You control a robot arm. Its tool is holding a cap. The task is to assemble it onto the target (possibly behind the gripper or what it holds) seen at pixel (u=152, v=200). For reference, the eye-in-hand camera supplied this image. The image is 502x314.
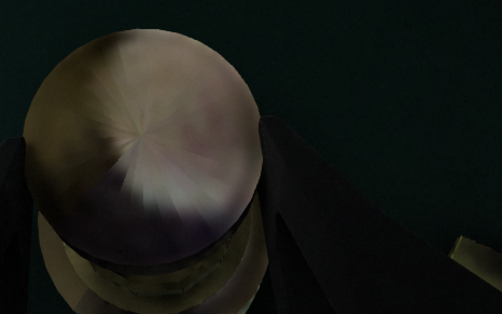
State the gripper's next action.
Shift the cap 2 mm nearer to the camera. Then push it straight on.
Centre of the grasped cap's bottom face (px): (144, 152)
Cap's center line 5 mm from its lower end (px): (142, 142)
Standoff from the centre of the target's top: 23 mm
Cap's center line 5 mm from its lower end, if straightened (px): (142, 142)
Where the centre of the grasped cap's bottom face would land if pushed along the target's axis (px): (152, 189)
